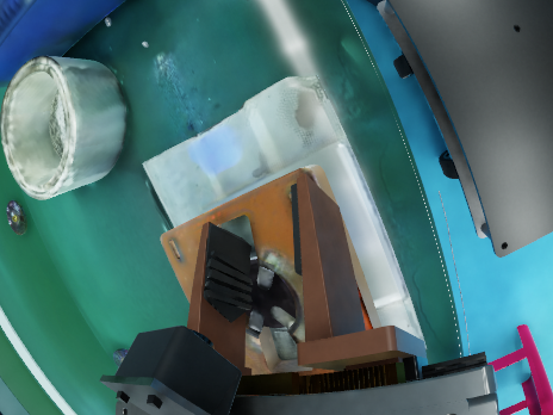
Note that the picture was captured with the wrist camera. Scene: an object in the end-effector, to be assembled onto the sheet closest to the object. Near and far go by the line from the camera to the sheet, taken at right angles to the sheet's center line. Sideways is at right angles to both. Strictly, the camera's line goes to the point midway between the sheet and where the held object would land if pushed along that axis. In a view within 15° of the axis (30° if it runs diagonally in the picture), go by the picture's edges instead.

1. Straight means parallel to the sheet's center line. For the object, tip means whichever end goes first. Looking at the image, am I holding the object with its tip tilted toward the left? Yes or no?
No
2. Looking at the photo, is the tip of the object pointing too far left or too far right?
It's pointing too far right.
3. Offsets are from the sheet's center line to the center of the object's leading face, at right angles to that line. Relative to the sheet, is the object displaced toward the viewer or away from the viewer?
Toward the viewer
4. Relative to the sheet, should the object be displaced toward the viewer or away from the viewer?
Away from the viewer
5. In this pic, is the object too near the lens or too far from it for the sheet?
Too near
